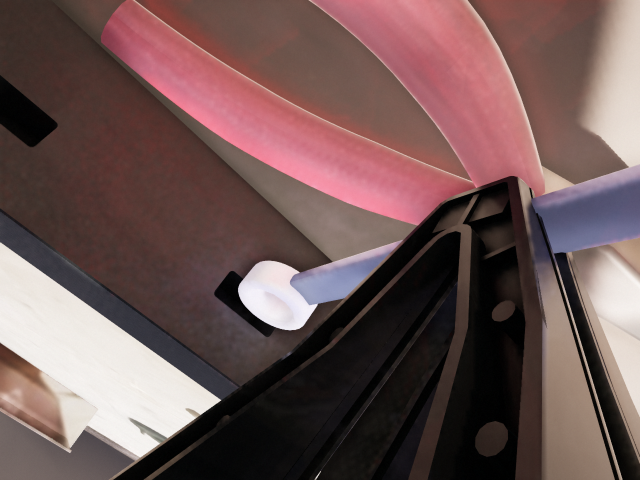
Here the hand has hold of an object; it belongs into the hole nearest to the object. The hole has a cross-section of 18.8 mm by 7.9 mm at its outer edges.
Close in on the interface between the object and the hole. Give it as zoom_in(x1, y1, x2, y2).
zoom_in(180, 200, 410, 430)
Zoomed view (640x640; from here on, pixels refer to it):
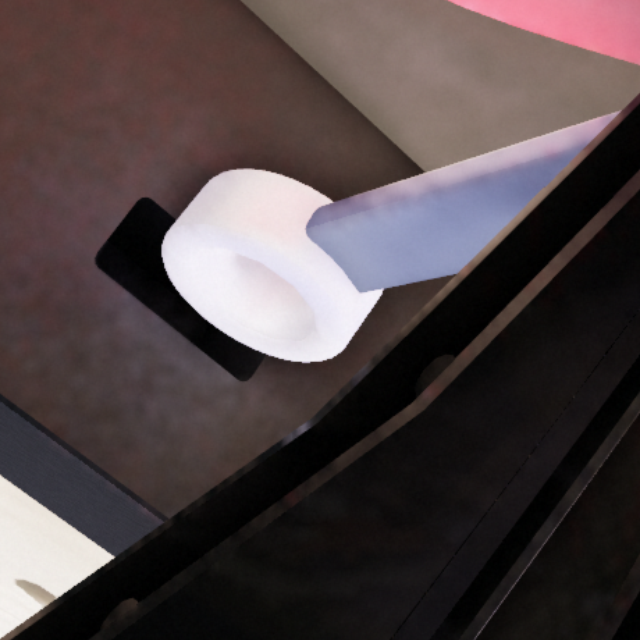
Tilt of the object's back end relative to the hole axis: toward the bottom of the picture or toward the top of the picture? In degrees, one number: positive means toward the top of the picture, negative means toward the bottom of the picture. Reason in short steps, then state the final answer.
Leading end at (215, 284)
30 mm back along its center line: (439, 225)
If it were straight, that would be at (419, 256)
The difference has a component of 27.8 px toward the top of the picture
At about 14.08 px/mm, that's 27.8 / 14.08 = 2.0 mm
Its back end leans asin(2.0 / 30) = 4° that way, so its leading end points toward the bottom of the picture
Final answer: +4
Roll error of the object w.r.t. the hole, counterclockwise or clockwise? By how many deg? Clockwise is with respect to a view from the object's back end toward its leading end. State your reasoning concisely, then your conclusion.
Across its leading end, its midline runs from (176, 248) to (254, 318)
Matched to the hole, that would run from (175, 250) to (255, 316)
So it's rolled about 2° clockwise
Final answer: 2 deg clockwise
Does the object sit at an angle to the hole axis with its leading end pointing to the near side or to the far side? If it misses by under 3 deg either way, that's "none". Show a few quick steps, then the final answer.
If it were straight, the object would be seen about 29° from end-on
It's seen about 33° from end-on
Its back end leans 33 - 29 = 4° to the far side, so its leading end points to the near side
Final answer: Near side
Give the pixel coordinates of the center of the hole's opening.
(195, 290)
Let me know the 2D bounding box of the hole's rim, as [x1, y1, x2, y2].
[91, 190, 290, 387]
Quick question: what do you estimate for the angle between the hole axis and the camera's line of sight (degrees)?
28
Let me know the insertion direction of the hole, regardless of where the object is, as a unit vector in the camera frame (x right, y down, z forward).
[-0.57, 0.16, 0.80]
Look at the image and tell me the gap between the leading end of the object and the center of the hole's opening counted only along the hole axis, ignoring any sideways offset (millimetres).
3.8
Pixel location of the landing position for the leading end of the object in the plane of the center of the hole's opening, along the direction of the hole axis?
(195, 286)
